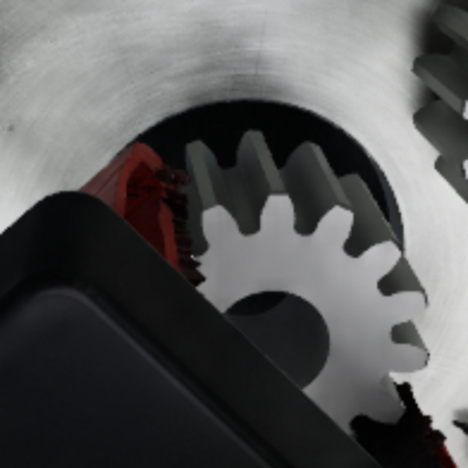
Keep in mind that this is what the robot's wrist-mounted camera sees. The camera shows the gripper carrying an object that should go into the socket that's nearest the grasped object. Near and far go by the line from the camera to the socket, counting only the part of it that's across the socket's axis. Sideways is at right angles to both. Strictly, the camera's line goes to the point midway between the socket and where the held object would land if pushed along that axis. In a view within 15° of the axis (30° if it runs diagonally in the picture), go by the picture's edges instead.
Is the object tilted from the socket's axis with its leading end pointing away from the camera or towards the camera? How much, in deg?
towards, 1°

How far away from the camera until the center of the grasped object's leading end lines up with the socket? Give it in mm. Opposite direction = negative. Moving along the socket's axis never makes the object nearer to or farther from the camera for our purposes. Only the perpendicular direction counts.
3

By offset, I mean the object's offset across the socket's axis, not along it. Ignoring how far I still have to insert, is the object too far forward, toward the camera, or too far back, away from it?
It's too far forward.

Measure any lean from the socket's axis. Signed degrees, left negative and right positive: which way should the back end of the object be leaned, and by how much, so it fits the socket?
+2°

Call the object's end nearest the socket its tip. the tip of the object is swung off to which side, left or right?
right
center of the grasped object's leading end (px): (246, 268)
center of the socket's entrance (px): (239, 260)
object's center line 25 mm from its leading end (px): (269, 343)
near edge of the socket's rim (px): (178, 113)
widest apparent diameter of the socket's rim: 331 px
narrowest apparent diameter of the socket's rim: 305 px
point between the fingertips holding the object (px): (233, 315)
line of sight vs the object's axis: 24°
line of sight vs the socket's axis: 22°
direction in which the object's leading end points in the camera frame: [-0.06, -0.30, 0.95]
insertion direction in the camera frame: [-0.08, -0.27, 0.96]
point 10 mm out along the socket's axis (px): (249, 284)
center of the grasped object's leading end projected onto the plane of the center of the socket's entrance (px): (235, 243)
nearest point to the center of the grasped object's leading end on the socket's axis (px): (250, 286)
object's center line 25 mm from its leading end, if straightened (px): (274, 337)
